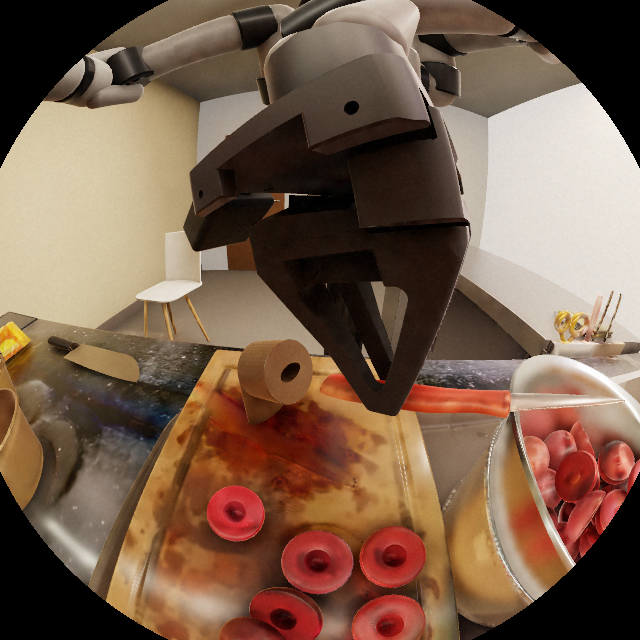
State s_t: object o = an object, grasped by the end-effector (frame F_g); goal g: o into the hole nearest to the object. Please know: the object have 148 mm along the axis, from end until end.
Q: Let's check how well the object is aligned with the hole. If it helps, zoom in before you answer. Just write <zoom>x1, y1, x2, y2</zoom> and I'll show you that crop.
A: <zoom>240, 310, 440, 510</zoom>
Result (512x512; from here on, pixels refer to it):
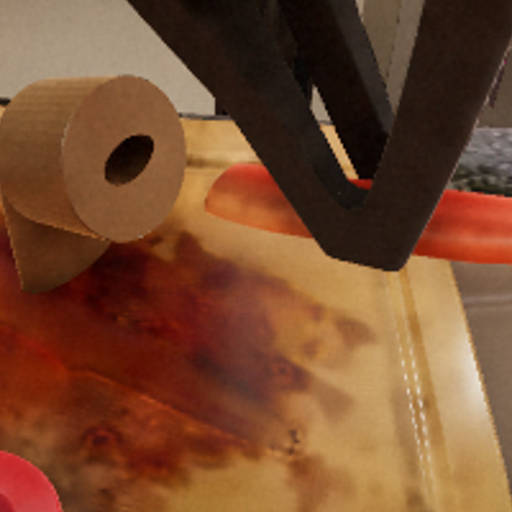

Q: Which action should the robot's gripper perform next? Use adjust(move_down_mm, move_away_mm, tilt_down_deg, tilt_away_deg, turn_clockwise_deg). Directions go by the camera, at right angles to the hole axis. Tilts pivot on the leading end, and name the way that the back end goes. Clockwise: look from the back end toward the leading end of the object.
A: adjust(-4.4, -2.6, -4, -2, 0)
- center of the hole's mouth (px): (130, 159)
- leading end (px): (220, 188)
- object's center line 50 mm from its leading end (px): (454, 224)
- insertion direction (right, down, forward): [-0.76, 0.08, 0.65]
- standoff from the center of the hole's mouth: 25.9 mm
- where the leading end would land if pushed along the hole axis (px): (136, 178)
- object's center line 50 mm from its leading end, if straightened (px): (453, 205)
